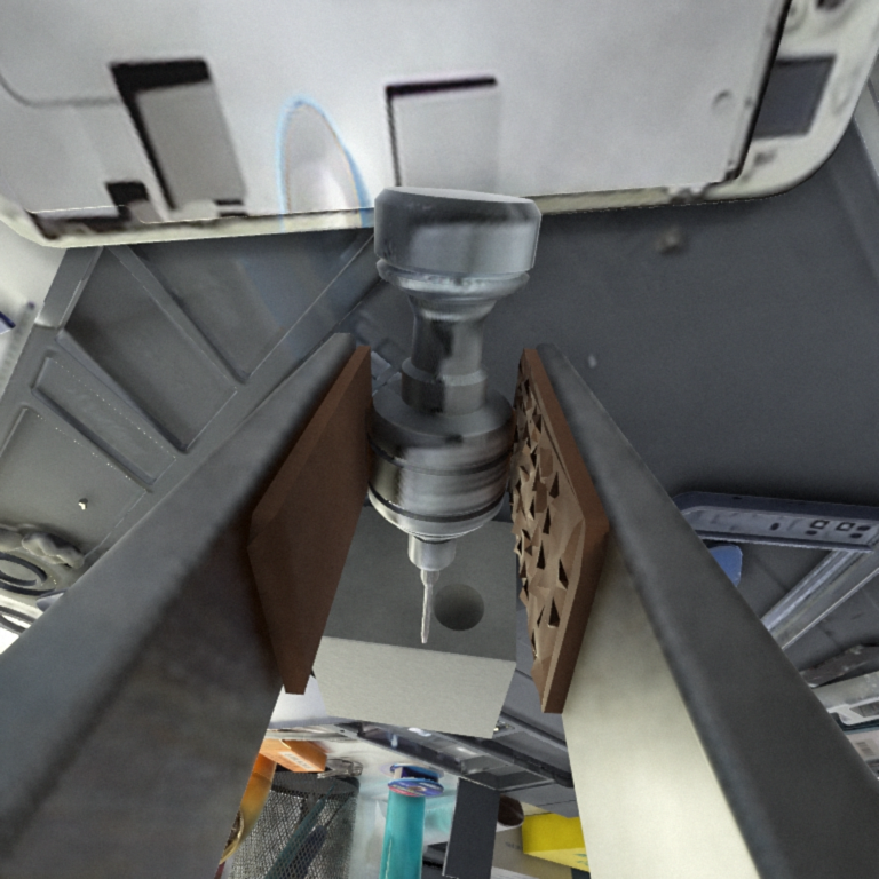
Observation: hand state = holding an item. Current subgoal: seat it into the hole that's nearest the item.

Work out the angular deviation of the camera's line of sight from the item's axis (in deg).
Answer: 37°
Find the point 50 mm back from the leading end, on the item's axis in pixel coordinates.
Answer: [439, 458]
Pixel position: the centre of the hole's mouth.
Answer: [458, 606]
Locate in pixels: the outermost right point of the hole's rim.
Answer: [484, 608]
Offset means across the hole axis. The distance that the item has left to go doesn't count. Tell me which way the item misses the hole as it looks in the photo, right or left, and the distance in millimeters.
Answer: Left, 8 millimeters
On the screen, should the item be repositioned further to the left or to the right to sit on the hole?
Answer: It should be repositioned further to the right.
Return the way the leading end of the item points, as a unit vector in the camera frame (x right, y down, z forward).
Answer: [-0.07, 0.86, 0.50]
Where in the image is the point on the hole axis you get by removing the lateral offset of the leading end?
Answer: [462, 576]
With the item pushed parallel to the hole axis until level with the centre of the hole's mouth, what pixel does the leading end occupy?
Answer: [423, 669]
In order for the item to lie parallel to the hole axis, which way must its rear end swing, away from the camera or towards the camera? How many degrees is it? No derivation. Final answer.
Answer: Towards, 12°
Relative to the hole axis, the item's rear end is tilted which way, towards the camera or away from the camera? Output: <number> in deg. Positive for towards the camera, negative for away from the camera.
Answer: -12
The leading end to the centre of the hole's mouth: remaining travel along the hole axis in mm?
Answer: 15 mm
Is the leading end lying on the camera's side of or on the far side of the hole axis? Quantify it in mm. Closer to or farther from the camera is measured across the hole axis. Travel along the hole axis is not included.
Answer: Camera's side, 18 mm
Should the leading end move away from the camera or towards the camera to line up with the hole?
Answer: Away
